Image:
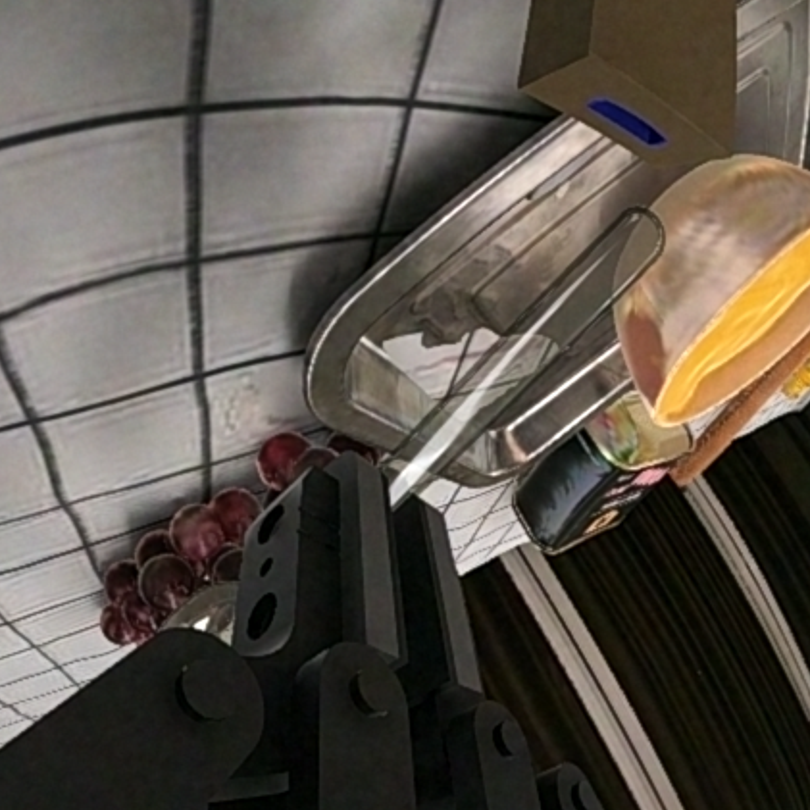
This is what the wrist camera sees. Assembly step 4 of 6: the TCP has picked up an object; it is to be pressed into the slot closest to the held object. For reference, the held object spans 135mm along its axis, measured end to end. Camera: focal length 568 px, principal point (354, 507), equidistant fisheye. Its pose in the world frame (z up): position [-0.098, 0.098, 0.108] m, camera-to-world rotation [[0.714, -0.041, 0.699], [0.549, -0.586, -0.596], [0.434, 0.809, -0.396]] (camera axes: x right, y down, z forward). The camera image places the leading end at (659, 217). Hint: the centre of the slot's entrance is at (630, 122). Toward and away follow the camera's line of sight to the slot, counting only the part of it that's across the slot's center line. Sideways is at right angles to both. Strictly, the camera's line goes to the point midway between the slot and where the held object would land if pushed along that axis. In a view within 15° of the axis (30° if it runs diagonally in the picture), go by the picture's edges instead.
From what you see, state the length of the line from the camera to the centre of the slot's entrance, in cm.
9.5 cm

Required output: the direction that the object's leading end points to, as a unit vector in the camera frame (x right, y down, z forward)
[0.64, -0.65, -0.40]

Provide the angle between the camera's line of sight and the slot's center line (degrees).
61.4°

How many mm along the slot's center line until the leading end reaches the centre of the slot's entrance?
13.1 mm

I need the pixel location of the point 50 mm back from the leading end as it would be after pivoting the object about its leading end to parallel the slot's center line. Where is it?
(586, 531)

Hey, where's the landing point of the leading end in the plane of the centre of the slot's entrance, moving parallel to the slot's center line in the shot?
(668, 145)

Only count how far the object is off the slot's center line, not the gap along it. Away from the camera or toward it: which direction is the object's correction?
Toward the camera.

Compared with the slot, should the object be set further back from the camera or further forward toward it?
Further forward

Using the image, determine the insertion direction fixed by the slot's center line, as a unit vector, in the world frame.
[0.00, 0.82, -0.57]

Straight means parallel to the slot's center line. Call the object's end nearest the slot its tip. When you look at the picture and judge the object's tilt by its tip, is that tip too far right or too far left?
The tip is too far right.

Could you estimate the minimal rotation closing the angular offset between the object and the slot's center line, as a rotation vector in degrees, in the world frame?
[-29, 7, 10]

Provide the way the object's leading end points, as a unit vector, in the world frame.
[0.21, 0.97, -0.09]

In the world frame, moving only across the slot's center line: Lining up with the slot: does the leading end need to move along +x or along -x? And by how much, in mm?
-x, 6.9 mm
